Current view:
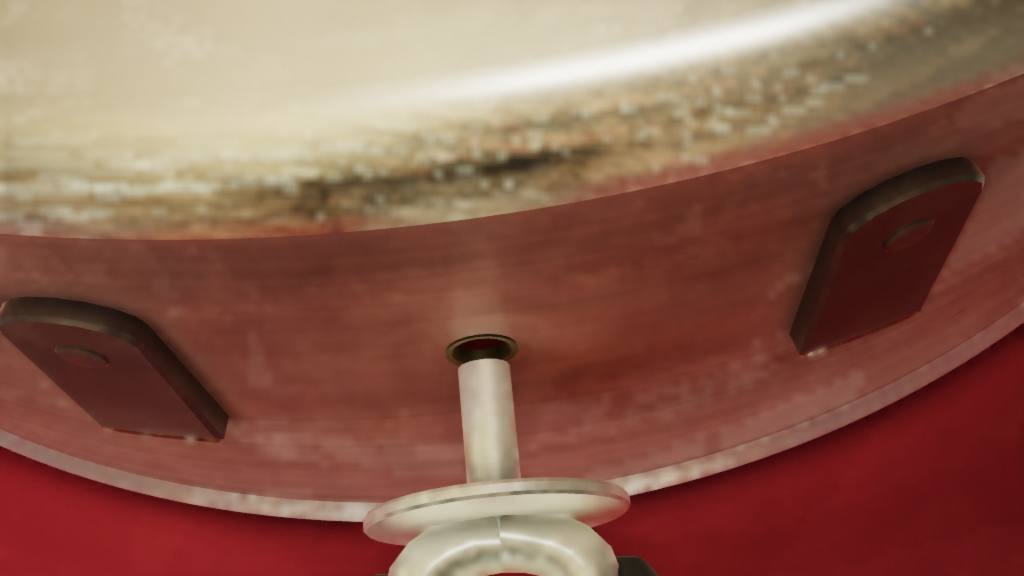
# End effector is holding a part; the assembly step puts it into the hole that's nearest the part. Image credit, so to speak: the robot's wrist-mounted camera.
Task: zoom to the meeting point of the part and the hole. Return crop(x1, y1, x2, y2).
crop(260, 216, 620, 576)
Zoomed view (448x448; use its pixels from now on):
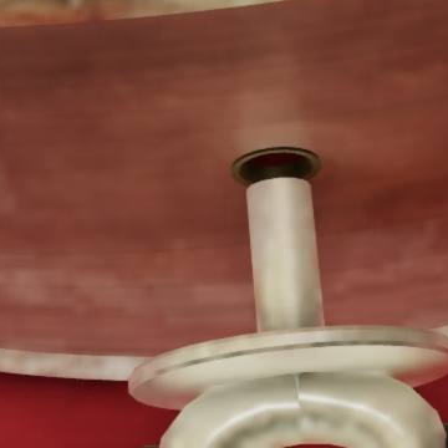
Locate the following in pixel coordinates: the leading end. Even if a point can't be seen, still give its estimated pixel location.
[278, 188]
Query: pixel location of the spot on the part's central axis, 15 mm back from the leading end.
[294, 361]
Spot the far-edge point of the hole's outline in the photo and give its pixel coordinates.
[277, 185]
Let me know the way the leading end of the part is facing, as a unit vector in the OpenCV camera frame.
[-0.10, -0.92, 0.38]
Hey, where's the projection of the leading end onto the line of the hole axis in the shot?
[277, 187]
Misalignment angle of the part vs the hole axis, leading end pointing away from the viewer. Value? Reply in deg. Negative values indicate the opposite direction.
-5
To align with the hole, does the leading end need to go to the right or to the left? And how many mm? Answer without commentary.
0 mm
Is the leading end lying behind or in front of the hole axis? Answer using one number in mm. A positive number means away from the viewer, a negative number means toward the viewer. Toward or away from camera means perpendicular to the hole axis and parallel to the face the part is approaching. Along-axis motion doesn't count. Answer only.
0
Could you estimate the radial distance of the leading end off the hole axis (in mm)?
0 mm
